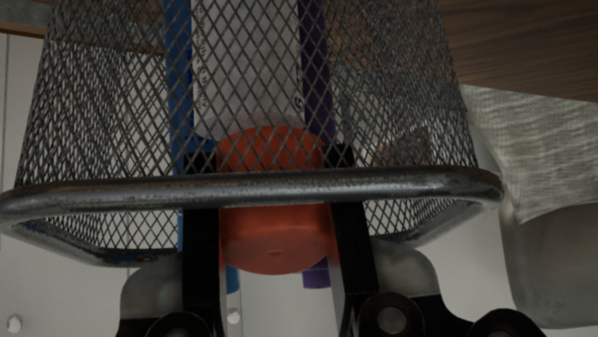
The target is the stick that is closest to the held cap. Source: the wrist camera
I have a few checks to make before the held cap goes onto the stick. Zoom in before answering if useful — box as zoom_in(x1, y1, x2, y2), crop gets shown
zoom_in(120, 60, 370, 310)
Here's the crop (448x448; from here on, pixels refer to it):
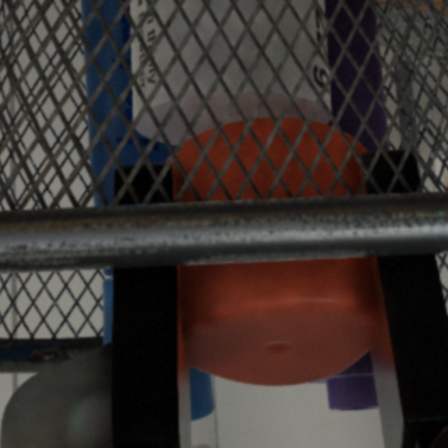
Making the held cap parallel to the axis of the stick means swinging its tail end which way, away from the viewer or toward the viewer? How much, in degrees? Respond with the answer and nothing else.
Away, 17 degrees
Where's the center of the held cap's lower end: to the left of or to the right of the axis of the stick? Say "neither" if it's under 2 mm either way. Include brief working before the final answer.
Leading end at (267, 175), stick at (233, 123)
Gap along the axis ≈ 7.4 mm
Pushed straight on, it lands at (264, 121)
Its miss has a component of 31.5 px to the right
Scale that way ≈ 7.52 px/mm
Offset = 31.5 / 7.52 = 4.2 mm
Answer: Right
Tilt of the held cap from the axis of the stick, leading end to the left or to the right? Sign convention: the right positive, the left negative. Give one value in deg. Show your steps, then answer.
Leading end at (267, 175)
20 mm back along its center line: (276, 314)
If it were straight, that would be at (275, 327)
The difference has a component of 1.3 px to the right
At about 7.96 px/mm, that's 1.3 / 7.96 = 0.2 mm
Its tail end leans asin(0.2 / 20) = 1° that way, so its leading end points to the left
Answer: -1
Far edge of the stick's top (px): (235, 149)
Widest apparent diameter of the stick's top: 199 px
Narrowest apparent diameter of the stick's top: 57 px
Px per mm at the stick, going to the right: 7.5
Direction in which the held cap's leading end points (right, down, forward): [-0.08, -0.87, 0.49]
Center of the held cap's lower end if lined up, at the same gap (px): (235, 177)
